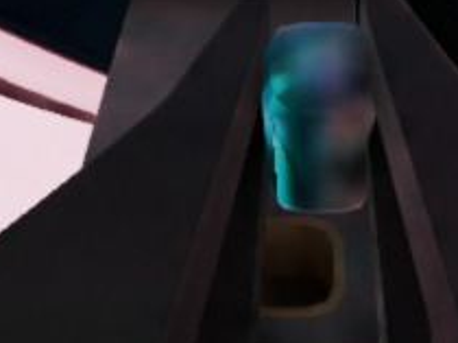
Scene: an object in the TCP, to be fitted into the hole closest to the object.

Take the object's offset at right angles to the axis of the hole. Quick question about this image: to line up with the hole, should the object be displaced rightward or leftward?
It should be displaced leftward.

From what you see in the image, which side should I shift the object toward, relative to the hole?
The left

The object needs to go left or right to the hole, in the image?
Left

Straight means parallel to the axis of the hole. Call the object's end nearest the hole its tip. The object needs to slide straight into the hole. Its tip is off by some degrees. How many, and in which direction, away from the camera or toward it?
4 degrees, away from the camera.

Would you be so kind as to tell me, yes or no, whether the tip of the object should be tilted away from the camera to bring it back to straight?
No

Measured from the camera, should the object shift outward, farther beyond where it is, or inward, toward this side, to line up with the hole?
Inward
